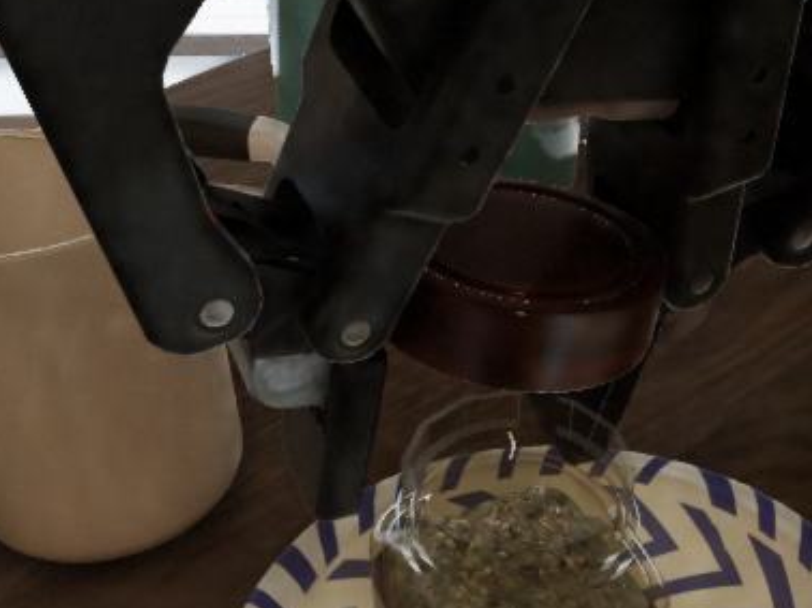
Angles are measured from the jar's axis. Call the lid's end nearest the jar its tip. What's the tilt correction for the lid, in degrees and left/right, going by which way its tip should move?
7° right
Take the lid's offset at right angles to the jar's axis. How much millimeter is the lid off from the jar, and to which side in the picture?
2.1 mm to the left
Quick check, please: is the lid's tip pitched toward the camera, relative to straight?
Yes
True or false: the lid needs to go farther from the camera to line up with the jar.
False
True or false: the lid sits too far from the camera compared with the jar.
True
